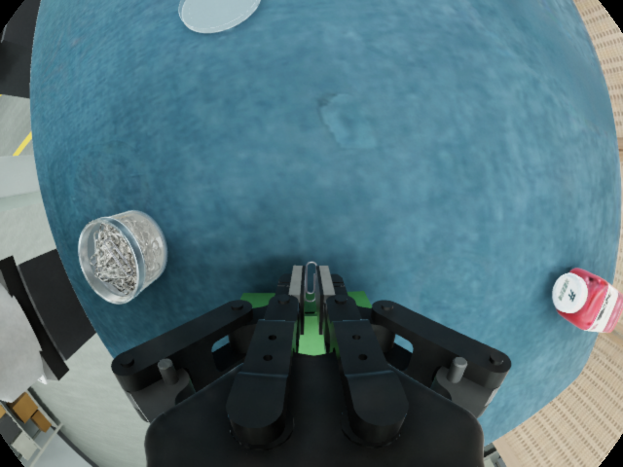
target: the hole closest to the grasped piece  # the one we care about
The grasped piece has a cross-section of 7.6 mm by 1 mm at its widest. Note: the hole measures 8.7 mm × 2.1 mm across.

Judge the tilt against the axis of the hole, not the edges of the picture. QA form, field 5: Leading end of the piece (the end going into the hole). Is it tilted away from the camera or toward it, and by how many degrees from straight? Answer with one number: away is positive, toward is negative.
11°

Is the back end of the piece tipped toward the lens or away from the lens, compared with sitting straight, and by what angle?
Toward the lens, 11°

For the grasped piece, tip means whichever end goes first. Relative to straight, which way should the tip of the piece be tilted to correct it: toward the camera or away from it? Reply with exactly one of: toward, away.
toward

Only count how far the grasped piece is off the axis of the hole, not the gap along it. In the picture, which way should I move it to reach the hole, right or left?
right

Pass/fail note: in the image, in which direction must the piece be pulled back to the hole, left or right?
Right

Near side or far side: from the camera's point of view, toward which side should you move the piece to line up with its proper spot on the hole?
Near side

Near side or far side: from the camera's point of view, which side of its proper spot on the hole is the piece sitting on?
Far side

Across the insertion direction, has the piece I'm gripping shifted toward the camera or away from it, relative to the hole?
It has shifted away from the camera.
